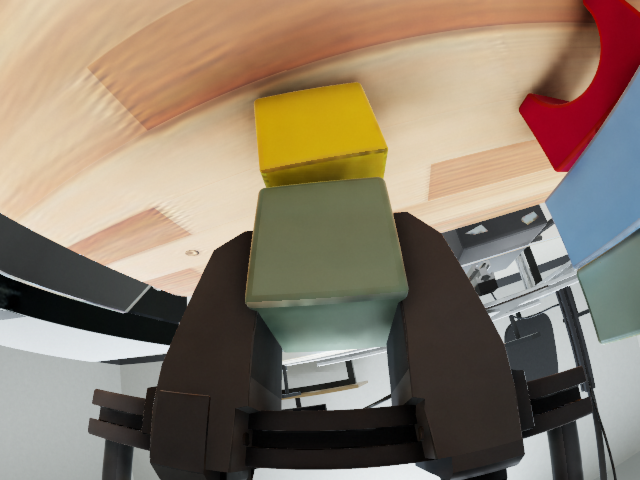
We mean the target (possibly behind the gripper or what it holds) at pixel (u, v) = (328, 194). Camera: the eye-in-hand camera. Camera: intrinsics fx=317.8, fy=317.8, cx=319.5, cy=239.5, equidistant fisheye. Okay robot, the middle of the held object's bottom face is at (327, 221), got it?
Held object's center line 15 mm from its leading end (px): (329, 272)
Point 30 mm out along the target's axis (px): (354, 308)
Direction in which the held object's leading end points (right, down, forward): [-0.02, -0.80, 0.60]
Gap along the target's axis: 6.3 mm
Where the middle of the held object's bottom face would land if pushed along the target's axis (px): (322, 201)

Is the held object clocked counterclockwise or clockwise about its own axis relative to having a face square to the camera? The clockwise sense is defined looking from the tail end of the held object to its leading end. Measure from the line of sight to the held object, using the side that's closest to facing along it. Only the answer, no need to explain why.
Counterclockwise

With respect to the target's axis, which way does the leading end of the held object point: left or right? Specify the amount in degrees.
Right, 7°

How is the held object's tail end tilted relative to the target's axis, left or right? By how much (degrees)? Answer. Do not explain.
Left, 7°

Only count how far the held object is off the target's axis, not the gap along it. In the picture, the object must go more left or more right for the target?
More right

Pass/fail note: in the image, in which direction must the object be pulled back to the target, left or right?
Right

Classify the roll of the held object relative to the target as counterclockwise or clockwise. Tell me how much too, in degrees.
Counterclockwise, 2°

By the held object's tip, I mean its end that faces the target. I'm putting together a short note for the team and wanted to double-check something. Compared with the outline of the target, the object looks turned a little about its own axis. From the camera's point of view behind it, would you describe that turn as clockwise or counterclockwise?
Counterclockwise

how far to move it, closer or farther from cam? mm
closer, 2.5 mm

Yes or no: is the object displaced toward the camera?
No

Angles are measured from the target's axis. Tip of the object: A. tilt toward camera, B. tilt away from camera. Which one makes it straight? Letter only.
A
